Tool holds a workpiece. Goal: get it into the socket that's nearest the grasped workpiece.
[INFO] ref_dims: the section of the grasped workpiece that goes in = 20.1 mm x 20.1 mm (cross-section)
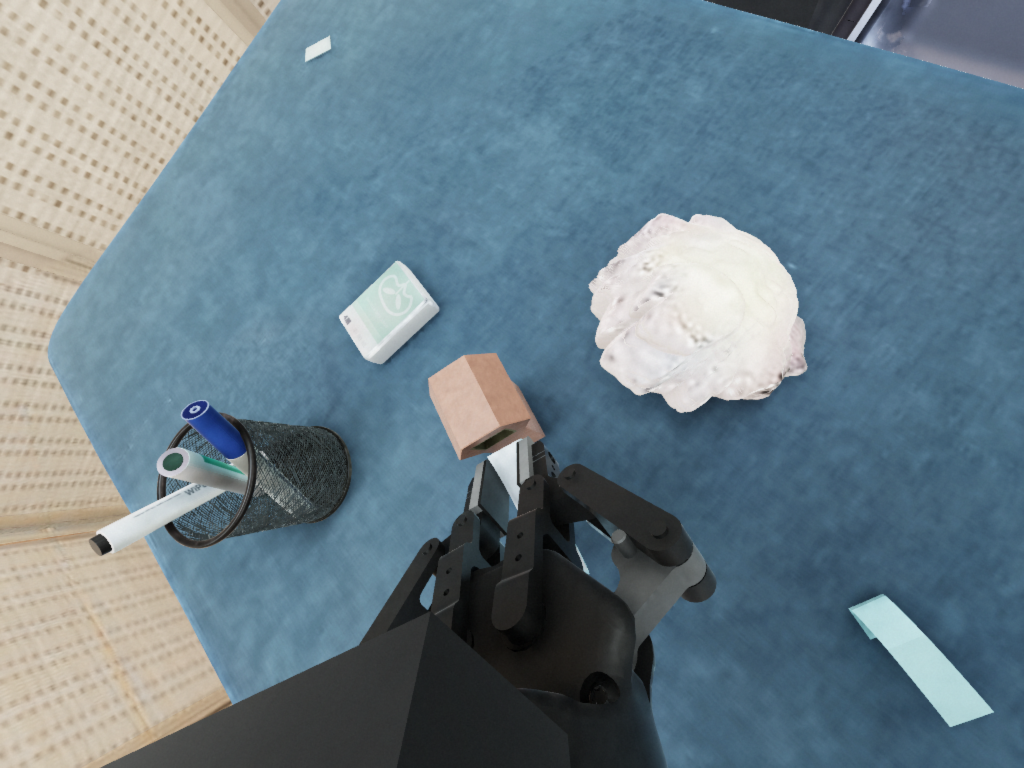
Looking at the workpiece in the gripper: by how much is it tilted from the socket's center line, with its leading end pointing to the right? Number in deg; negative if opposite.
+1
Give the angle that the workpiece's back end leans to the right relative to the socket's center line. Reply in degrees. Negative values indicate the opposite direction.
-1
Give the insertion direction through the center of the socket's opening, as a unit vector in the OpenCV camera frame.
[-0.45, -0.84, 0.31]
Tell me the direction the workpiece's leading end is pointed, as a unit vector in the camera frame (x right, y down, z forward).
[-0.44, -0.85, 0.29]
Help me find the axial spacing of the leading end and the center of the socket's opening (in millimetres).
6.5 mm
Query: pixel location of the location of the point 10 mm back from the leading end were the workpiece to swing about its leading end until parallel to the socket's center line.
(514, 462)
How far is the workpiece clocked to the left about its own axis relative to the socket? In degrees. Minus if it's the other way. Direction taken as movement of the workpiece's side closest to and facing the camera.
-7
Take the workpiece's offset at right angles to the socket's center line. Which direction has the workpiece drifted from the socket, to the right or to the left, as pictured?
It has drifted to the right.
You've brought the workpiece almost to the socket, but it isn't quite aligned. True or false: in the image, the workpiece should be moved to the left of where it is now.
True
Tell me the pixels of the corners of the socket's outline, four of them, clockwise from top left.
(472, 448), (504, 429), (515, 431), (486, 449)
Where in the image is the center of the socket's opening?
(494, 439)
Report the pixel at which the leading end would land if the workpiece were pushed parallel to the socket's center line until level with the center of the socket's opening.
(500, 435)
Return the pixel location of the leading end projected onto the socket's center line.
(499, 450)
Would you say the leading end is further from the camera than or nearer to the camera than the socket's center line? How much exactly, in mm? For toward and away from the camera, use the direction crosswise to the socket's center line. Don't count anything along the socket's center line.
Can't tell exactly from this view: probably between 4.0 mm nearer and 8.0 mm further. I'd look again from closer, or from another side.
